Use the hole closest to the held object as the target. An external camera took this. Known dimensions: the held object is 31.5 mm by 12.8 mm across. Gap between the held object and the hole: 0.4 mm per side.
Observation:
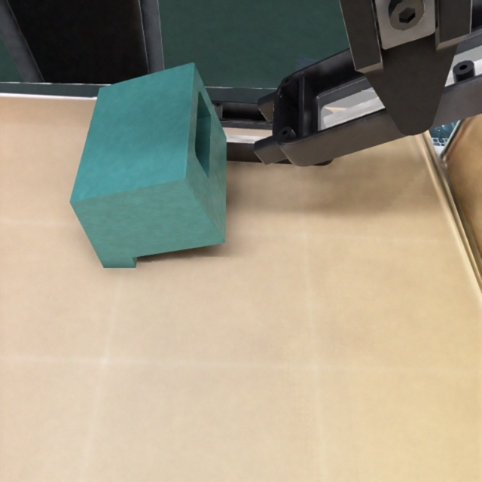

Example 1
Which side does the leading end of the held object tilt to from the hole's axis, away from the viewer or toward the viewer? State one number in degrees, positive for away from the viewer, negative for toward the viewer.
+15
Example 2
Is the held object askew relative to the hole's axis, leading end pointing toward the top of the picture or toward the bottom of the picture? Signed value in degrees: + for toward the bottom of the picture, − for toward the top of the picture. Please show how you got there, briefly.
Leading end at [261, 131]
50 mm back along its center line: [417, 72]
If it were straight, that would be at [416, 97]
The difference has a component of 23.7 px toward the top of the picture
At about 3.55 px/mm, that's 23.7 / 3.55 = 6.7 mm
Its rear end leans asin(6.7 / 50) = 8° that way, so its leading end points toward the bottom of the picture
Answer: +8
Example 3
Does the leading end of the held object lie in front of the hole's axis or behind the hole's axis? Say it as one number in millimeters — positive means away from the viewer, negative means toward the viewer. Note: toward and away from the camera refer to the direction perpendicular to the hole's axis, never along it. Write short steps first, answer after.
Leading end at [261, 131], hole at [203, 132]
Gap along the axis ≈ 20.9 mm
Pushed straight in, it lands at [203, 144]
Its miss has a component of 2.4 px toward the viewer
Scale that way ≈ 0.76 px/mm
Offset = 2.4 / 0.76 = 3.2 mm
Answer: -3.2
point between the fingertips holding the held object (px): [414, 88]
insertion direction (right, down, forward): [-0.96, 0.15, 0.23]
